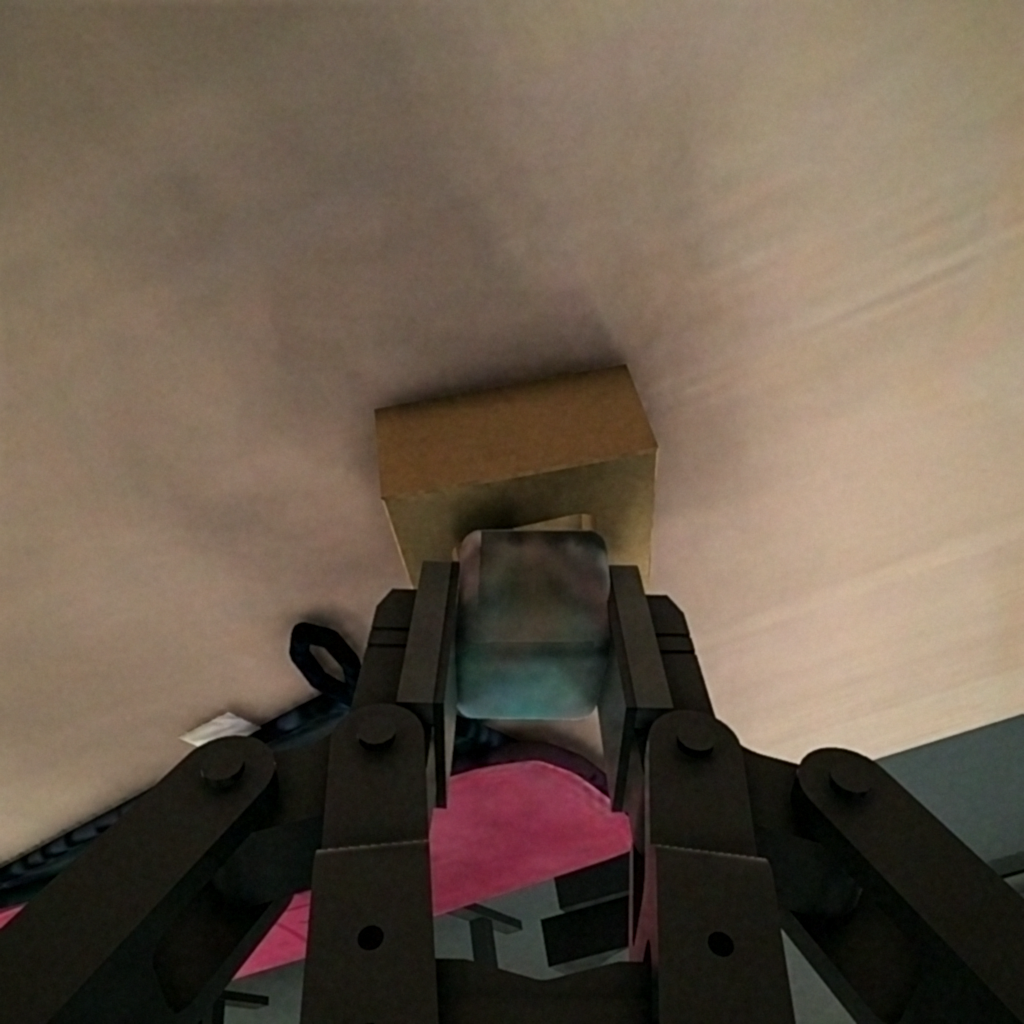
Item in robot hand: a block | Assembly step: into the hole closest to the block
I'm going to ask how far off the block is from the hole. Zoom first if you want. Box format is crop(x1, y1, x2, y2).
crop(320, 440, 720, 840)
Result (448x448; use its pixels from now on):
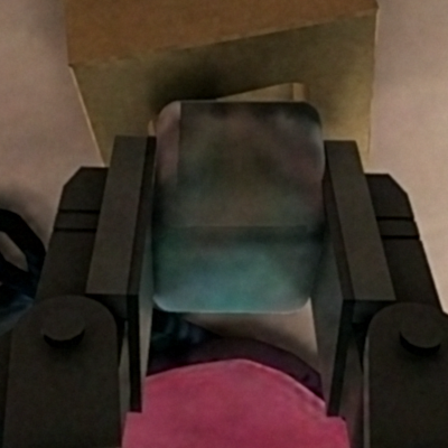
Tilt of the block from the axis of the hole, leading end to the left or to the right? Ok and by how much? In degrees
Right, 10°
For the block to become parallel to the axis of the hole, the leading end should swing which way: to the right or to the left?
Left
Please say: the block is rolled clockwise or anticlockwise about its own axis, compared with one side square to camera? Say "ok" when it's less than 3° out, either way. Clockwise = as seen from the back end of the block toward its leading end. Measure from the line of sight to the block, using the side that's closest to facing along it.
Clockwise
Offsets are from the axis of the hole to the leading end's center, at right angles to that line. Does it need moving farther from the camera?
Yes.
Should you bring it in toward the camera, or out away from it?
Out away from it
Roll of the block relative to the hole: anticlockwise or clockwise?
Clockwise
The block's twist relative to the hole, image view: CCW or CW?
CW
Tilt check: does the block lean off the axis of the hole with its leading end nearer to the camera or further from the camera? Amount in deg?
Further, 2°
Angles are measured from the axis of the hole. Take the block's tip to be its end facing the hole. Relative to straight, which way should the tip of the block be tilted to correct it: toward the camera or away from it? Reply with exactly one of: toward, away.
toward
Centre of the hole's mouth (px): x=233, y=146
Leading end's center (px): x=235, y=141
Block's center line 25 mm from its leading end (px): x=235, y=276
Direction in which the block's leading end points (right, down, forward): [0.01, -0.76, 0.65]
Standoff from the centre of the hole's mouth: 4.6 mm
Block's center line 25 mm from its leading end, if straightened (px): x=264, y=275
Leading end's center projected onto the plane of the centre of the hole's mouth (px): x=230, y=120
